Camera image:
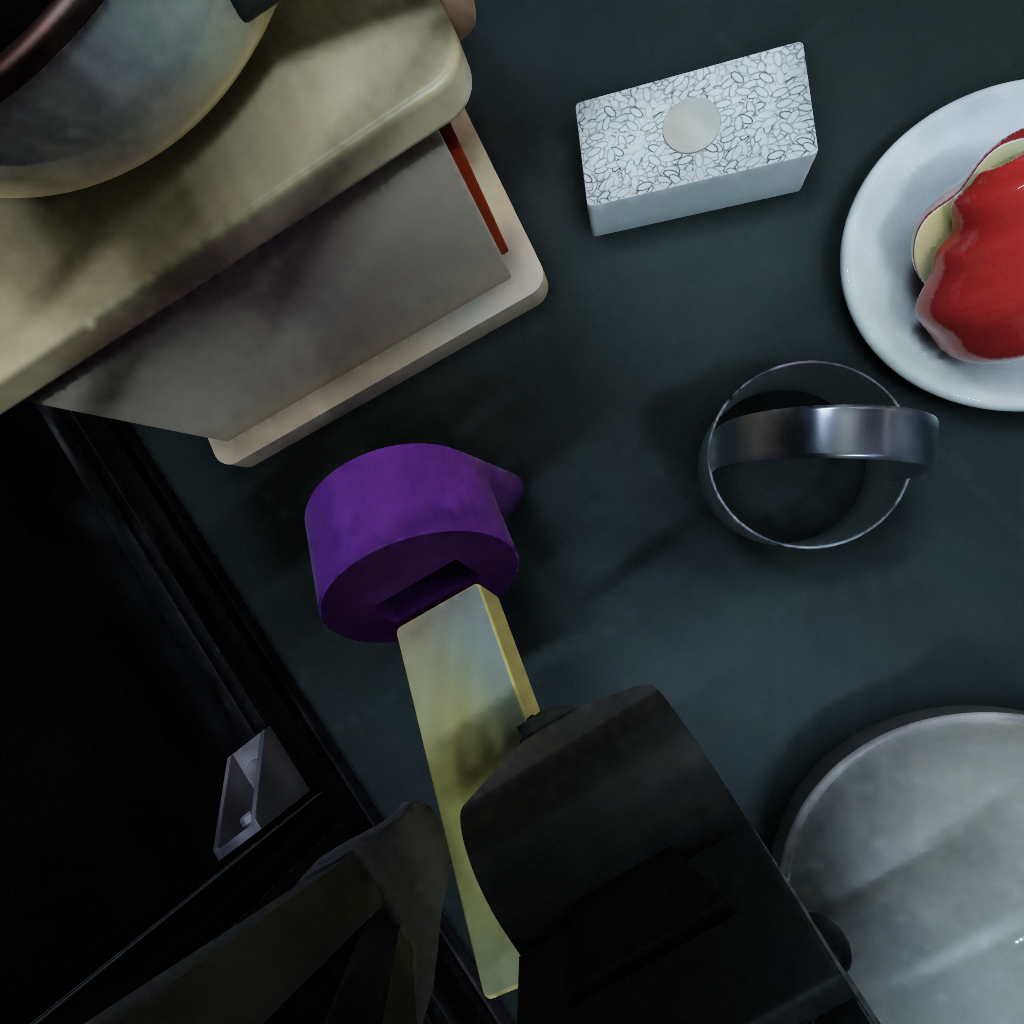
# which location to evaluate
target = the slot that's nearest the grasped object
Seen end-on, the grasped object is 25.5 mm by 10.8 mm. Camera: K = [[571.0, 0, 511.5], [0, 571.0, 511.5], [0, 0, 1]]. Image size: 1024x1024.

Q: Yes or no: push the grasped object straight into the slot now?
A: No. Shift the grasped object 4.2 mm left and 3.3 mm closer to the camera. Then guide it straight in.
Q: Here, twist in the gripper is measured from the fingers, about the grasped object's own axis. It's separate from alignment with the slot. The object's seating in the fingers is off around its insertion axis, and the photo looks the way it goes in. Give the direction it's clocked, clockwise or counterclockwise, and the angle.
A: counterclockwise, 5°
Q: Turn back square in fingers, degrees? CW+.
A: +5°
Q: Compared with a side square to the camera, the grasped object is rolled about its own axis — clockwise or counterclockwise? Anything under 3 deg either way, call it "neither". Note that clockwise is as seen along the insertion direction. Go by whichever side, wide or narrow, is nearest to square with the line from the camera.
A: Counterclockwise
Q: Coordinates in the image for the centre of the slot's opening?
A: [424, 592]
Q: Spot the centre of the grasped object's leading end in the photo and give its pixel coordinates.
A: [446, 611]
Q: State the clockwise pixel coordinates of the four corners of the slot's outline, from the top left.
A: [367, 610], [456, 558], [479, 575], [395, 623]
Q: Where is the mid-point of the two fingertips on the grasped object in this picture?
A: [486, 774]
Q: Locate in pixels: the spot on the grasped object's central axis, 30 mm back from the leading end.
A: [481, 723]
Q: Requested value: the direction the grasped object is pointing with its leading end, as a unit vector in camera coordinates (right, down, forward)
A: [-0.33, -0.76, 0.56]
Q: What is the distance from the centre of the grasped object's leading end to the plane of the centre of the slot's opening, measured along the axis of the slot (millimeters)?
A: 5.3 mm
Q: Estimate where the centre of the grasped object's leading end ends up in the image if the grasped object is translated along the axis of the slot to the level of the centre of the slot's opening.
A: [441, 593]
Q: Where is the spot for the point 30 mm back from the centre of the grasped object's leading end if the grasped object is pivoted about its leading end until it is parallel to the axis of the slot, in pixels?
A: [480, 724]
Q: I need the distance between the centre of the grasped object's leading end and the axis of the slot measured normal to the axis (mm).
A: 5.3 mm
